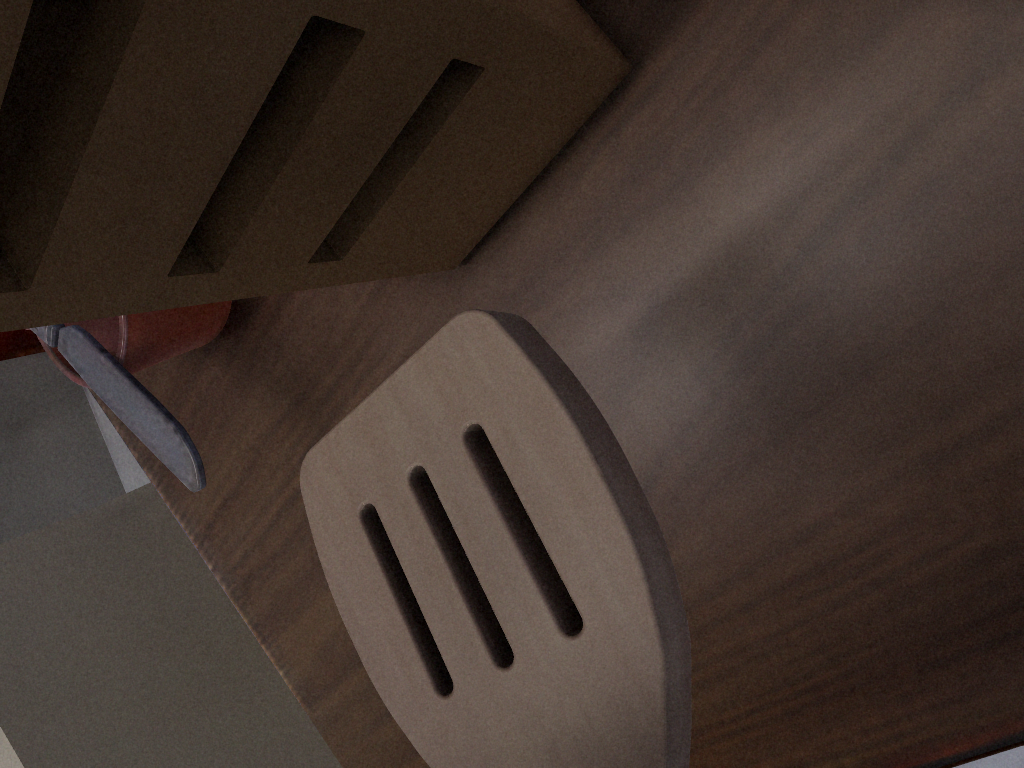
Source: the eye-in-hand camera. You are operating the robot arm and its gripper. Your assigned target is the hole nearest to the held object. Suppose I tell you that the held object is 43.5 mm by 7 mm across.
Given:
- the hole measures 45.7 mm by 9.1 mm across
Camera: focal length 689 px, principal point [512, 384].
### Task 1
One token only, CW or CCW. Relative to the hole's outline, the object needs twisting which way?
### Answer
CCW

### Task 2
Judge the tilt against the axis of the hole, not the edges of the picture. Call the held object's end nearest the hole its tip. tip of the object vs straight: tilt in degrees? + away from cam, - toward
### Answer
+9°

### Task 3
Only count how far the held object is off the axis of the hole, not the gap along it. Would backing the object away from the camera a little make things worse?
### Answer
No

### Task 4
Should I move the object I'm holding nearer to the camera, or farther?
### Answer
I should move it farther.

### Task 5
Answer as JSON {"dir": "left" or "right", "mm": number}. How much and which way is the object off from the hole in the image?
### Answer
{"dir": "left", "mm": 2.8}

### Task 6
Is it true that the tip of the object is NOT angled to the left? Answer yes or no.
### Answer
yes

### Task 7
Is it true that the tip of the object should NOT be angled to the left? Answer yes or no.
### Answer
no

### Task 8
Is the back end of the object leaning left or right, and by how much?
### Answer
Left, 9°
